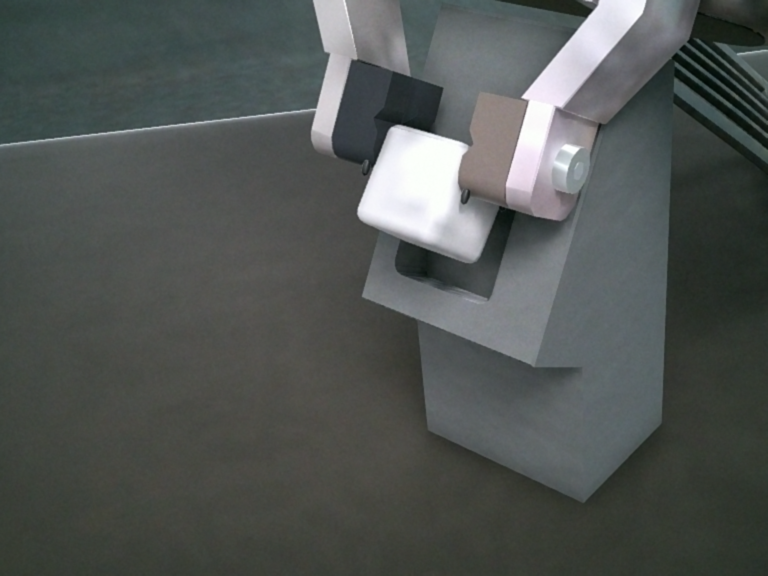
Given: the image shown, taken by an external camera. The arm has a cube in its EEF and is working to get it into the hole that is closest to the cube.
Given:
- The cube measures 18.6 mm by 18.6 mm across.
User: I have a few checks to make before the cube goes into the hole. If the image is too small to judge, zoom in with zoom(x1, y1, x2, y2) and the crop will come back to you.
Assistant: zoom(350, 20, 650, 320)
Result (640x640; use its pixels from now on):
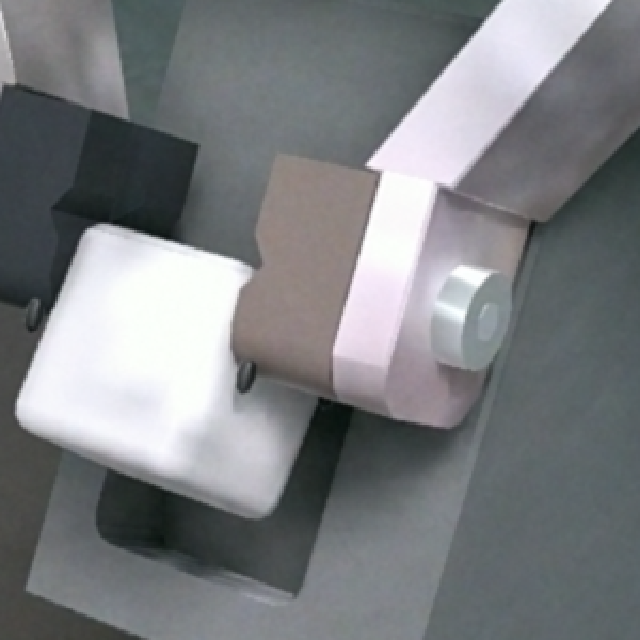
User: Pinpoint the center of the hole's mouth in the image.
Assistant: (224, 446)
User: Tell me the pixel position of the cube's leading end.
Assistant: (235, 401)
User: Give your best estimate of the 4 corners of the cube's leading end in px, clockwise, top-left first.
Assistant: (193, 280), (356, 328), (278, 528), (119, 471)
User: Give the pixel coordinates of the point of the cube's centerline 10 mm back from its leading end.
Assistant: (175, 370)
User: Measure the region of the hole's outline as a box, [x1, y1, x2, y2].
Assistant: [88, 287, 370, 613]
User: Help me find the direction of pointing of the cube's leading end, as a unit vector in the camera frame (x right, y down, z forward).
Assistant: [0.55, 0.21, 0.81]
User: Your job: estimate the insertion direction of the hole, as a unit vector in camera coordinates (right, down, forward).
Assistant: [0.61, 0.05, 0.79]
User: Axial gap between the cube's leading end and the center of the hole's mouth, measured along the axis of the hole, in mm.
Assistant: 3 mm
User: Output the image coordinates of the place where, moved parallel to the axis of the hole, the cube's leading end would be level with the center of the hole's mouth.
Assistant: (255, 405)
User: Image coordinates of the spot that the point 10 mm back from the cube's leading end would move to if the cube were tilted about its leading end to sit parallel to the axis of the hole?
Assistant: (168, 389)
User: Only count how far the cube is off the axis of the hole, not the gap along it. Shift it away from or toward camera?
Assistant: Away
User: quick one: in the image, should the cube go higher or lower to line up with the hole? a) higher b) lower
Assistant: b
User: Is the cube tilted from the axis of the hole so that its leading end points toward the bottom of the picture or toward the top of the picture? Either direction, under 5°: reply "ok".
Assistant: down
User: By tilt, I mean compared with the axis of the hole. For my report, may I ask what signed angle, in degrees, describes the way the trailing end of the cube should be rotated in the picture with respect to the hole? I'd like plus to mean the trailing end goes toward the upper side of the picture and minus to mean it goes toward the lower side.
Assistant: -9.6°
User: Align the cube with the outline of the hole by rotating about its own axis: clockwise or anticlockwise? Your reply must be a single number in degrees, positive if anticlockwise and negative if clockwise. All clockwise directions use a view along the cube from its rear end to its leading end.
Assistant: 0.2
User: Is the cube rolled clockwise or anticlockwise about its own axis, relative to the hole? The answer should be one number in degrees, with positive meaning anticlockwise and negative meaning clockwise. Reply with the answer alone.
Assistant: -0.2
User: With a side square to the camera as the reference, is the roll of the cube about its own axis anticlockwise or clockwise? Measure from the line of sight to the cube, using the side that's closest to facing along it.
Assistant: anticlockwise
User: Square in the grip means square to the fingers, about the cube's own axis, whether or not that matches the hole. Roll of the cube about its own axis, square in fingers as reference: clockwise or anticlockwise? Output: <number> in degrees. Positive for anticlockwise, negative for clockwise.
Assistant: -1.4
